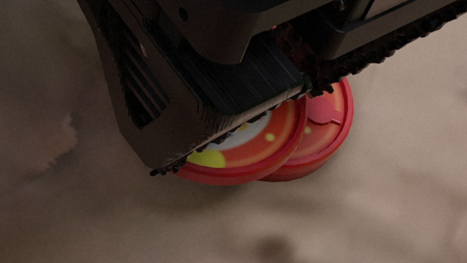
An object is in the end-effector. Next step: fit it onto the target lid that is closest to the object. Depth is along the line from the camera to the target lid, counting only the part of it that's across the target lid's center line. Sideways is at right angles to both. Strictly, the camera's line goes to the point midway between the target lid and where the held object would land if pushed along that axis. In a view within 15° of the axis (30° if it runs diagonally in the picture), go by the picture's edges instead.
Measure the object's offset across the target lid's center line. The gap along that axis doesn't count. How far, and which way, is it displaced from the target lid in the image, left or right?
13.3 mm left
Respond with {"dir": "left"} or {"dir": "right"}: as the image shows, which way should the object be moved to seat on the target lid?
{"dir": "right"}
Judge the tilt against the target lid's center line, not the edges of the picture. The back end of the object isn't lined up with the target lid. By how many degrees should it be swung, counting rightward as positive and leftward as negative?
+4°
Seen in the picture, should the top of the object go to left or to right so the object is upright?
right
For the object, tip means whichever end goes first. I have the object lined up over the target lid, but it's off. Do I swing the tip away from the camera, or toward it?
Away from the camera.
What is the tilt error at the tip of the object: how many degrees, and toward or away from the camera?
3° toward the camera
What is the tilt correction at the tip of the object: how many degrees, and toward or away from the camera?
3° away from the camera
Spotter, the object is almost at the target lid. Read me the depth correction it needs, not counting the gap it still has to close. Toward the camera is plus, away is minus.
-22.8 mm
